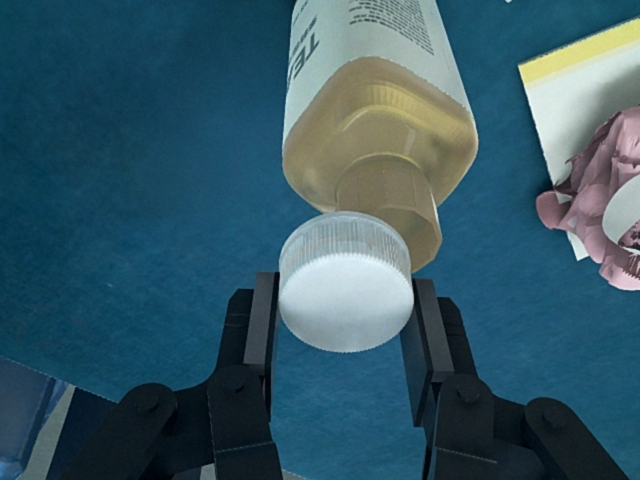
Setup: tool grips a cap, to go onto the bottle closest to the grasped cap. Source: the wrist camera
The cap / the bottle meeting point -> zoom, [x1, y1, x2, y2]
[130, 90, 480, 440]
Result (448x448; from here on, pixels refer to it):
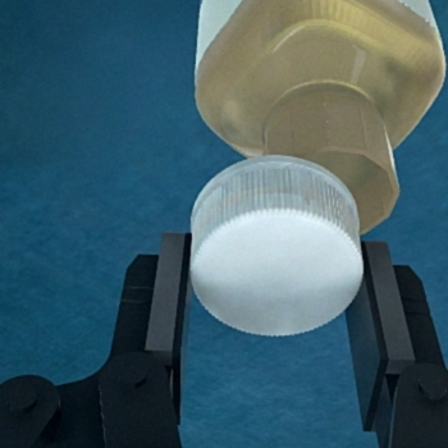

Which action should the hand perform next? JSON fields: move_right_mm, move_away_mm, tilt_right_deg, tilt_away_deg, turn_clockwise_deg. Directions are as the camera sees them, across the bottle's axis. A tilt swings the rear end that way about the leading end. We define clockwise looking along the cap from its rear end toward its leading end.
{"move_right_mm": 13.6, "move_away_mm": 2.4, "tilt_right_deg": -1, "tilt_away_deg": 9, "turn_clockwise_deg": 0}
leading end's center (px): (274, 223)
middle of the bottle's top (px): (331, 196)
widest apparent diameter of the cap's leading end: 167 px
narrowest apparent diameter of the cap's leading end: 129 px
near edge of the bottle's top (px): (329, 146)
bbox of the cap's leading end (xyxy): [191, 154, 357, 284]
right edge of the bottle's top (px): (399, 191)
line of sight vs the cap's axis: 39°
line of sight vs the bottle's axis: 46°
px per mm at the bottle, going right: 4.2
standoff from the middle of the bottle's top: 9.5 mm
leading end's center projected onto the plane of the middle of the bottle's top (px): (273, 194)
